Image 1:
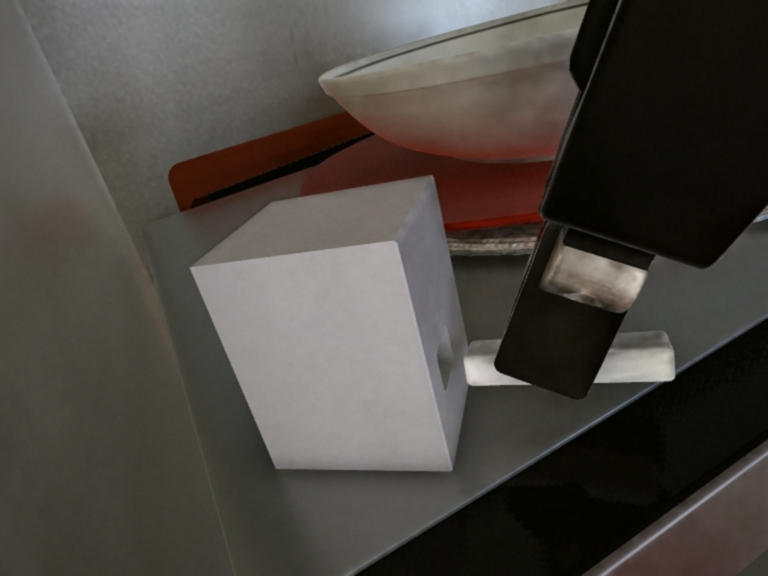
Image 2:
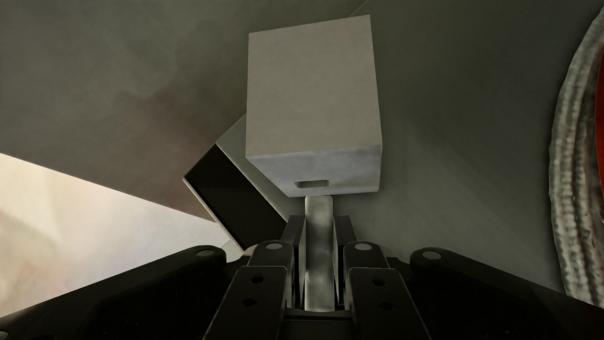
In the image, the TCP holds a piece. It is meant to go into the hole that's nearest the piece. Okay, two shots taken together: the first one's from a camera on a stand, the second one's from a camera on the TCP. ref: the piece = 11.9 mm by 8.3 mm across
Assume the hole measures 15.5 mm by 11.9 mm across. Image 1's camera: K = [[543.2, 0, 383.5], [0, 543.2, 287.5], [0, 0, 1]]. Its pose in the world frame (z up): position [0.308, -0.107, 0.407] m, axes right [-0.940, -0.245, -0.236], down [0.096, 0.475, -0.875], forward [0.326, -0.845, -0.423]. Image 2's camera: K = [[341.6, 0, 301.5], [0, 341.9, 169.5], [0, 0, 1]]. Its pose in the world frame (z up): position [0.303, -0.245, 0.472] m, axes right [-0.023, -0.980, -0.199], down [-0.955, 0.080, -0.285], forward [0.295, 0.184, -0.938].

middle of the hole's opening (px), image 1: [445, 356]
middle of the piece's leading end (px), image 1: [468, 362]
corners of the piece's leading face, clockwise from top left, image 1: [469, 339], [474, 367], [466, 387], [461, 357]
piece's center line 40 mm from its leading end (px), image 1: [635, 356]
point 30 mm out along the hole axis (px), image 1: [567, 350]
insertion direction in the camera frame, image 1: [-0.94, 0.10, 0.33]
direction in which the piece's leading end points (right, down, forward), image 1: [-0.93, 0.09, 0.35]
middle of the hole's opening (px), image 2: [312, 184]
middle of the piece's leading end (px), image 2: [318, 197]
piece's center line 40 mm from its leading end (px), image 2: [319, 292]
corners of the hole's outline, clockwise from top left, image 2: [292, 182], [328, 179], [331, 186], [298, 188]
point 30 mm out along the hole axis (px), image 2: [315, 254]
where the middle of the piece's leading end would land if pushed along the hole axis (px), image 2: [318, 185]
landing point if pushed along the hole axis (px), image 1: [449, 363]
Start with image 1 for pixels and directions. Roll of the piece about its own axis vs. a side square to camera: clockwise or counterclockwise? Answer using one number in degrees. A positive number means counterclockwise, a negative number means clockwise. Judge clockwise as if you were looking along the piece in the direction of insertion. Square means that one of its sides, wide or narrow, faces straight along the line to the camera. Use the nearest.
+25
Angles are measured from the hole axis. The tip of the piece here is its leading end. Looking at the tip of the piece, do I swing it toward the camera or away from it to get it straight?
Toward
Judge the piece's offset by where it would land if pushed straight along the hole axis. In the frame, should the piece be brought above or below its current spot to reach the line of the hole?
Above
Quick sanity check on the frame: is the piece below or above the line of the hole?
Below
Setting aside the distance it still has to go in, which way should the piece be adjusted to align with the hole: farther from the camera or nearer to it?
Nearer
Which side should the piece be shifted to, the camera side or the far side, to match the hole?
The camera side, 4 mm.
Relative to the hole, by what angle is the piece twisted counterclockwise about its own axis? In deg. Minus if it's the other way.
-10
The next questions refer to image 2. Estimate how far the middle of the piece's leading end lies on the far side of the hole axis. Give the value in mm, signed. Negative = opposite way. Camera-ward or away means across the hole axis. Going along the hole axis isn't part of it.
+3
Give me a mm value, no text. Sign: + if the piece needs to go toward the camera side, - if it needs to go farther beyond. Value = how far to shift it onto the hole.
3
